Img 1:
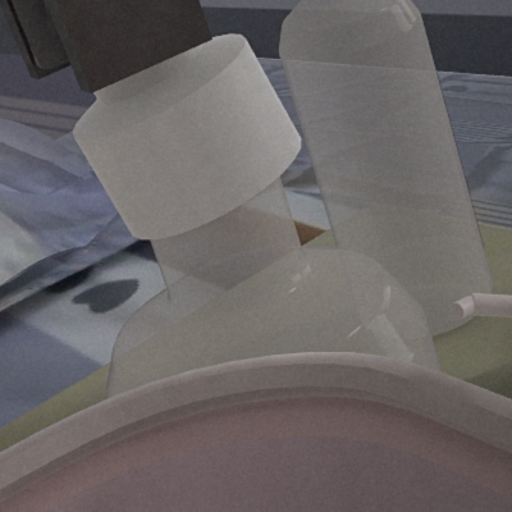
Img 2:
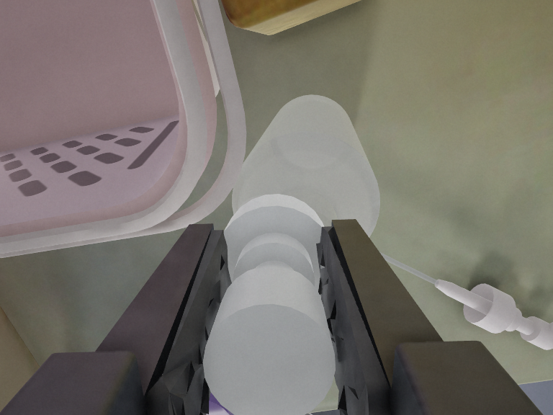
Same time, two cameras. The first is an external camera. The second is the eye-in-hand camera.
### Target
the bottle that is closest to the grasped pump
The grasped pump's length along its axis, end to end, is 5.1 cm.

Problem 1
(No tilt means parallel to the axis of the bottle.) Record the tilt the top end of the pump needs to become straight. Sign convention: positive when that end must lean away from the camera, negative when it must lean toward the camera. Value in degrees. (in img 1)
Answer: -2°
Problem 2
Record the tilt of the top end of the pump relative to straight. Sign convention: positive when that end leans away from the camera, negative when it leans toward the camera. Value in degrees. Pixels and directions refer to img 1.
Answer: 2°
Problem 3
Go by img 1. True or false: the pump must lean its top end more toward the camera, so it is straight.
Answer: True
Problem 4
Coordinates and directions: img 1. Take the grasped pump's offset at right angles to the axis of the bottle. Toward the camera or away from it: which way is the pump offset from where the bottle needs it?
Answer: Toward
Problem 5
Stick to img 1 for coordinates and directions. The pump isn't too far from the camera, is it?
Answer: No, it isn't.
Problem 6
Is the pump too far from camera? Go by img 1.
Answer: No
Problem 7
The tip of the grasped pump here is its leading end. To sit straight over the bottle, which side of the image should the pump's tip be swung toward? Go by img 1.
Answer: Left
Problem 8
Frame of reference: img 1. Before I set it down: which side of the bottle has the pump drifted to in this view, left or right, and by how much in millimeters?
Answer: Right, 1 millimeter
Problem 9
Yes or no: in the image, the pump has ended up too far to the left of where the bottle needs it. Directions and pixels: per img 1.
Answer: No
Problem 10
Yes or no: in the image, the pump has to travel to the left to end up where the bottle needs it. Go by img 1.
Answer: Yes
